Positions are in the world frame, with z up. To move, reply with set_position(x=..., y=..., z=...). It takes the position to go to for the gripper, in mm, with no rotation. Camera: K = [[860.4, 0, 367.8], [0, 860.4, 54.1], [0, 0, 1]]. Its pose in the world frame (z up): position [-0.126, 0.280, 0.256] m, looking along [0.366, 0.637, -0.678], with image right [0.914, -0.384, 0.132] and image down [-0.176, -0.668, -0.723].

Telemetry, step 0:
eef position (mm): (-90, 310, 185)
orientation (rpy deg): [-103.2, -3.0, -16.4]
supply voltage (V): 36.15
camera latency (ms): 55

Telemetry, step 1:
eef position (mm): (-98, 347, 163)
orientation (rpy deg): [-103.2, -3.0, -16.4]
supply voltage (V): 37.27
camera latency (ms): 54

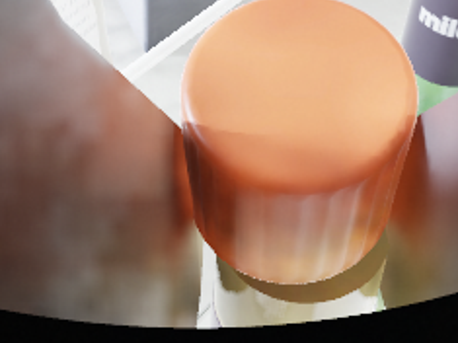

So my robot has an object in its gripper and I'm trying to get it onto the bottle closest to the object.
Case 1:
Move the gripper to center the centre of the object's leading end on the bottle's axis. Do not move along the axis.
set_position(x=-97, y=344, z=163)

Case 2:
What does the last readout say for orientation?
[-103.2, -3.0, -16.4]
